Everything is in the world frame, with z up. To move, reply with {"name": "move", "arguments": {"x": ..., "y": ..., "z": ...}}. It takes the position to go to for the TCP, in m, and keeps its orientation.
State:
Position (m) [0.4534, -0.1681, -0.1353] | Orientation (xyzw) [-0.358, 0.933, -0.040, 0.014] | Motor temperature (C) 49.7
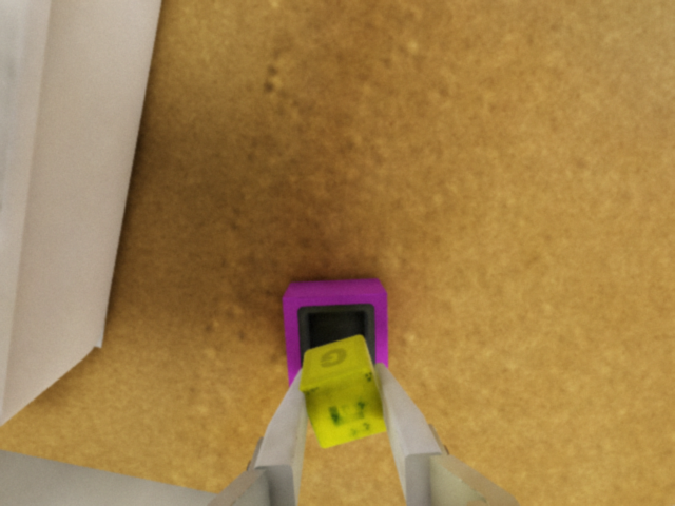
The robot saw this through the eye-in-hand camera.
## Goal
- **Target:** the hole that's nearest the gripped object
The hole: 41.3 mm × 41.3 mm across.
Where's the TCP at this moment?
[0.4534, -0.1681, -0.1353]
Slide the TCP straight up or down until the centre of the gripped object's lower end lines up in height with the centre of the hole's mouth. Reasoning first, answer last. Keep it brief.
Now at [0.4534, -0.1681, -0.1353]
Move by [0.0000, 0.0000, -0.0194]
x: 0.4534 + 0.0000 = 0.4534
y: -0.1681 + 0.0000 = -0.1681
z: -0.1353 - 0.0194 = -0.1547
So: {"name": "move", "arguments": {"x": 0.4534, "y": -0.1681, "z": -0.1547}}
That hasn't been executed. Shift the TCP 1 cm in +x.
{"name": "move", "arguments": {"x": 0.4634, "y": -0.1681, "z": -0.1353}}
